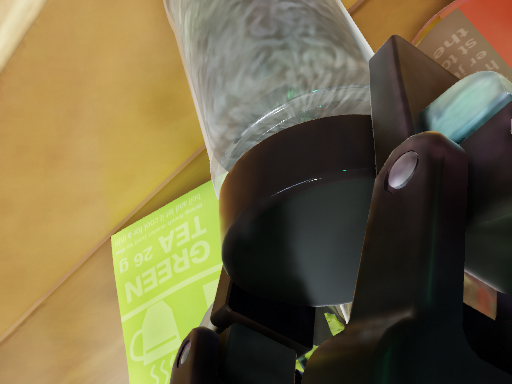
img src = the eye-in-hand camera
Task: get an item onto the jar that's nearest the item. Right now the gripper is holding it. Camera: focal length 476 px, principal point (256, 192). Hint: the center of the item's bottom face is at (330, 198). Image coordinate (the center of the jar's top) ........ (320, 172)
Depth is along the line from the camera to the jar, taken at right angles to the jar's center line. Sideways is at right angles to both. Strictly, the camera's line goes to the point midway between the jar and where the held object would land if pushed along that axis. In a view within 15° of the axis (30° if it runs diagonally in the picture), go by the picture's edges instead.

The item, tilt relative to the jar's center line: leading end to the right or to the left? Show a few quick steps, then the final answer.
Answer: Leading end at (330, 198)
10 mm back along its center line: (339, 240)
If it were straight, that would be at (348, 240)
The difference has a component of 7.9 px to the left
At about 5.37 px/mm, that's 7.9 / 5.37 = 1.5 mm
Its tail end leans asin(1.5 / 10) = 9° that way, so its leading end points to the right
Answer: right
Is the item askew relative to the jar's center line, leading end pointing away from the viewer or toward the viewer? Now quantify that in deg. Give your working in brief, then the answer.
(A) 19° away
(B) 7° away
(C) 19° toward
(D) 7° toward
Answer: If it were straight, the item would be seen about 60° from end-on
It's seen about 53° from end-on
Its tail end leans 60 - 53 = 7° toward the viewer, so its leading end points away from the viewer
Answer: B
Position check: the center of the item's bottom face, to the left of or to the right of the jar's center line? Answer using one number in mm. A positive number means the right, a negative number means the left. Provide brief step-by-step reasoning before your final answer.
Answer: Leading end at (330, 198), jar at (320, 172)
Gap along the axis ≈ 6.7 mm
Pushed straight on, it lands at (319, 173)
Its miss has a component of 1.8 px to the left
Scale that way ≈ 4.85 px/mm
Offset = 1.8 / 4.85 = 0.4 mm
Answer: -0.4
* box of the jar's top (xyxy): [217, 91, 420, 231]
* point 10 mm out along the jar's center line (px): (337, 210)
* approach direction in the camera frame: [-0.26, -0.79, 0.56]
